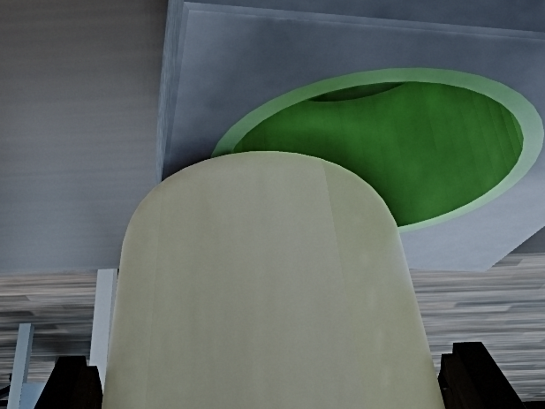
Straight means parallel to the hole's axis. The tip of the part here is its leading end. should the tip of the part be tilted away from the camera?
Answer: no
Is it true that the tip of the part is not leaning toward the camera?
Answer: Yes
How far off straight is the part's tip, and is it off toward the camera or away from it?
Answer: 13°, away from the camera
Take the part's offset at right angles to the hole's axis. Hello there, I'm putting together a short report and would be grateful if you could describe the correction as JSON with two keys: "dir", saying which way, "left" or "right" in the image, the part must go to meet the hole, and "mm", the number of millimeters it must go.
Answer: {"dir": "right", "mm": 21.2}
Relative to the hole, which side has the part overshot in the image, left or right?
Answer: Left
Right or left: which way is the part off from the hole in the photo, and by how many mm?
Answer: Left, 21.2 mm
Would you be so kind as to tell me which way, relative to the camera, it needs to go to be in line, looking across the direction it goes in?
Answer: Toward the camera
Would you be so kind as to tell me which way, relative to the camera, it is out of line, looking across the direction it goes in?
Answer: Away from the camera
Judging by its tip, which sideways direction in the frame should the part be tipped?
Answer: Right
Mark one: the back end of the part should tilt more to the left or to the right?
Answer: left
